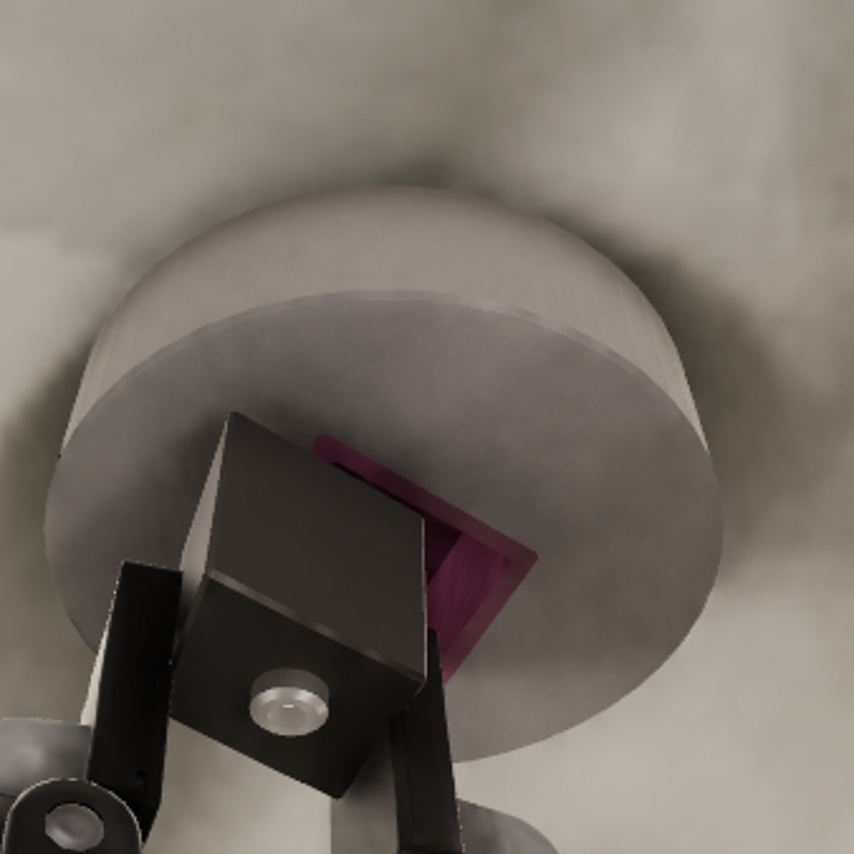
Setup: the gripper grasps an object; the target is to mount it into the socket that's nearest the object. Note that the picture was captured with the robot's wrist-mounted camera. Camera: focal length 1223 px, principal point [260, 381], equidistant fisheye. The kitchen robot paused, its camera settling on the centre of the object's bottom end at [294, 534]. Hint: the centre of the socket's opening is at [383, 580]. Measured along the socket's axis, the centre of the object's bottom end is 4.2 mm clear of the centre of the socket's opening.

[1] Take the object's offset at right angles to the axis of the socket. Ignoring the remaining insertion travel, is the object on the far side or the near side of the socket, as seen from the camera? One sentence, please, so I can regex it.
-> It is on the near side.

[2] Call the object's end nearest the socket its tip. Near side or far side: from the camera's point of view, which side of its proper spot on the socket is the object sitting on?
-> Near side

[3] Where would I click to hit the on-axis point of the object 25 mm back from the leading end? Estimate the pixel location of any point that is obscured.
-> [279, 701]

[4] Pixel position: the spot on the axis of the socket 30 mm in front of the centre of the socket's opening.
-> [381, 777]

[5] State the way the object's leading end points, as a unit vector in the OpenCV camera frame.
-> [0.08, -0.60, 0.79]

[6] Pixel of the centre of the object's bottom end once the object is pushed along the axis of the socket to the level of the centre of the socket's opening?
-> [296, 509]
